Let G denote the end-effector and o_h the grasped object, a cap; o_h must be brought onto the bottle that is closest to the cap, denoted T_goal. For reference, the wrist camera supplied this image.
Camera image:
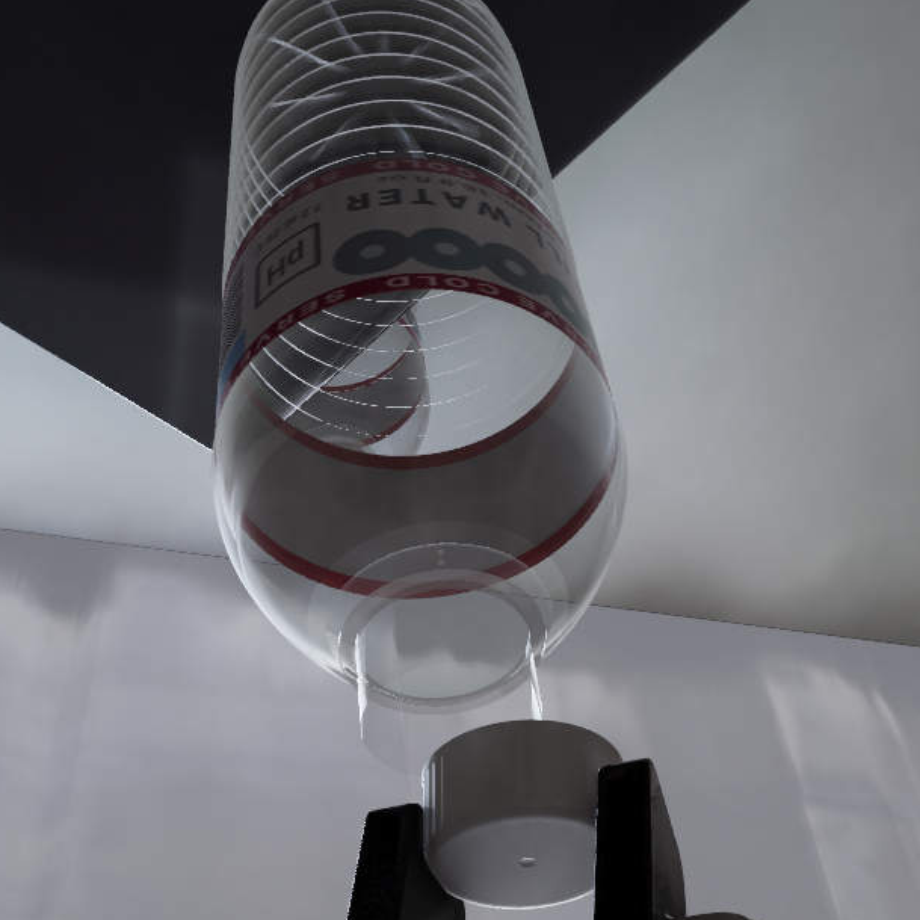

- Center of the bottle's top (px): (444, 650)
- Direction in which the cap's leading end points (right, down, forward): [-0.10, -0.73, 0.67]
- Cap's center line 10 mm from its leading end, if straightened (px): (533, 839)
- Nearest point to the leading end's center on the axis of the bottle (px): (454, 738)
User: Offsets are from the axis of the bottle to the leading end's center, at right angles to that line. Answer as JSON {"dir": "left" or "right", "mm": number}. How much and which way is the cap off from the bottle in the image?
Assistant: {"dir": "right", "mm": 8.4}
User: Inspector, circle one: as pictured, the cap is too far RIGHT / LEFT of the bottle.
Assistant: Right
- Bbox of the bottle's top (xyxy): [337, 575, 547, 718]
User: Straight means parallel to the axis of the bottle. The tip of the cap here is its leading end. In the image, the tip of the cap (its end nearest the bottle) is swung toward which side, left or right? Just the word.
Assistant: right
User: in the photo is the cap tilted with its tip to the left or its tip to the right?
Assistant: right
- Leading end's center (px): (523, 777)
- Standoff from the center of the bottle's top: 15.6 mm
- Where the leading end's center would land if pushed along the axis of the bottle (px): (510, 691)
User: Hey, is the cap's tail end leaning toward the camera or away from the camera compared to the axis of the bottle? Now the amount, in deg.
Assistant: Away, 4.6°
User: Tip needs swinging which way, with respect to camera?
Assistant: Away from the camera.
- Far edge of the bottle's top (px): (454, 717)
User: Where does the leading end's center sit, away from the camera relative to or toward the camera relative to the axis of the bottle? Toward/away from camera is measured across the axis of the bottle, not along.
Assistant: Away
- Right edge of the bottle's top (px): (547, 635)
